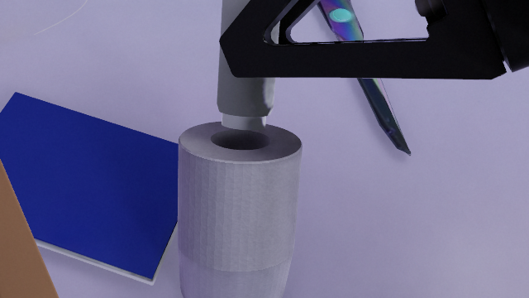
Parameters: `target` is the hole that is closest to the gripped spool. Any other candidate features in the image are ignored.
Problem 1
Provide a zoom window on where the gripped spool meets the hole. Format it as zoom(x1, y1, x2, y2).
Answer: zoom(180, 70, 300, 190)
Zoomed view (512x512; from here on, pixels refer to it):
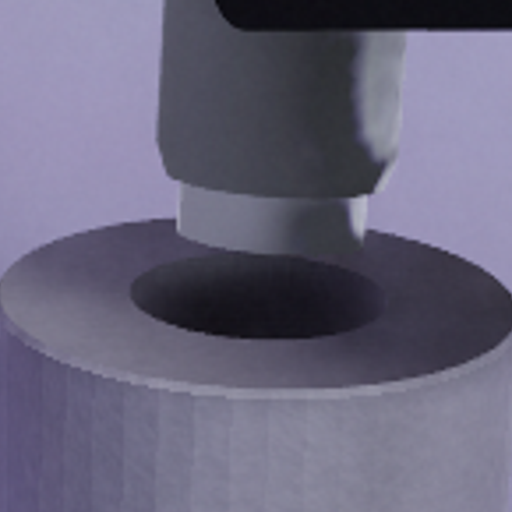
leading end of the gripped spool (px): (270, 238)
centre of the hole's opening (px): (259, 295)
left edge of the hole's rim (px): (129, 289)
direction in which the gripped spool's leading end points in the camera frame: [-0.07, 0.97, 0.22]
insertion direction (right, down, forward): [-0.06, 0.94, 0.34]
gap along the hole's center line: 4.8 mm
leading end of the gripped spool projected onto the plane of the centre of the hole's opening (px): (267, 297)

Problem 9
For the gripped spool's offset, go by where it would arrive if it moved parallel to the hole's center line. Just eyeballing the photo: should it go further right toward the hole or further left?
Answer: It should go further left.

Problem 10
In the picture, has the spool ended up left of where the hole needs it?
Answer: No

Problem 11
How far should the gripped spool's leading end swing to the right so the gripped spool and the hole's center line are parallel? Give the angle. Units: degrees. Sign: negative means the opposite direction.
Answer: 1

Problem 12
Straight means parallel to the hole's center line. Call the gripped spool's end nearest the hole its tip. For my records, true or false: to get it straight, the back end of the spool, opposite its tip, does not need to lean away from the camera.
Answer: True

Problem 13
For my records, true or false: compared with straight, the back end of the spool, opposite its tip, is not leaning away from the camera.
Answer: False
